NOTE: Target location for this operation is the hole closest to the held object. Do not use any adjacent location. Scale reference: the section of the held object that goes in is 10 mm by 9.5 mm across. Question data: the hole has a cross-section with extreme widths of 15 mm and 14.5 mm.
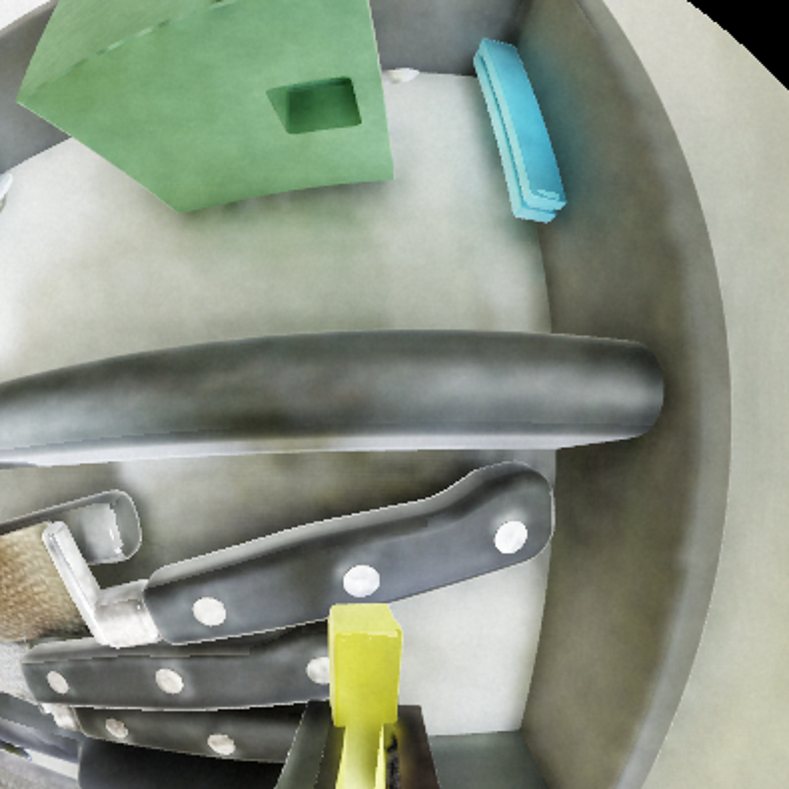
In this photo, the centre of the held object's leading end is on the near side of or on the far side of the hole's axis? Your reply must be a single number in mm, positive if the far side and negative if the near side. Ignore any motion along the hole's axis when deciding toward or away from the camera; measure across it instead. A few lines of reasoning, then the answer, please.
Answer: Leading end at (364, 616), hole at (316, 107)
Gap along the axis ≈ 85.8 mm
Pushed straight in, it lands at (342, 74)
Its miss has a component of 32.0 px to the near side
Scale that way ≈ 3.57 px/mm
Offset = 32.0 / 3.57 = 9.0 mm
So: -9.0
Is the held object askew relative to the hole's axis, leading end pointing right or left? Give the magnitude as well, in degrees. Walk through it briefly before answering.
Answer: Leading end at (364, 616)
30 mm back along its center line: (358, 765)
If it were straight, that would be at (362, 766)
The difference has a component of 3.6 px left
At about 5.75 px/mm, that's 3.6 / 5.75 = 0.6 mm
Its back end leans asin(0.6 / 30) = 1° that way, so its leading end points right
So: Right, 1 degree
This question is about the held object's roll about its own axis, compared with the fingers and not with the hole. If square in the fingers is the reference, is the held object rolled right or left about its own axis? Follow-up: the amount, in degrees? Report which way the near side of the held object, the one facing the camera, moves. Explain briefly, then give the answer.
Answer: Across its leading end, its midline runs from (330, 617) to (396, 614)
Square in the fingers, that would run from (330, 615) to (397, 617)
So it's rolled about 11° right
So: Right, 11 degrees
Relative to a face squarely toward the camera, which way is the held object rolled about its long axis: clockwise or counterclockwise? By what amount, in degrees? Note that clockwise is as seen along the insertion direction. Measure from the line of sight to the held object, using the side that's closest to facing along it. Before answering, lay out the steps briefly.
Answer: Across its leading end, its midline runs from (330, 617) to (396, 614)
Square to the camera, that would run from (330, 615) to (397, 616)
So it's rolled about 9° clockwise
So: Clockwise, 9 degrees
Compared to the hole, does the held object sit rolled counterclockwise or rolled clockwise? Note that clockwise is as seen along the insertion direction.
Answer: Clockwise
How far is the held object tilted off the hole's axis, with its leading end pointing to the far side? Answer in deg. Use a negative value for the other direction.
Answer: -1
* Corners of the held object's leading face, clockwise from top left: (328, 603), (389, 600), (404, 630), (333, 634)
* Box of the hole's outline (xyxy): [263, 75, 362, 135]
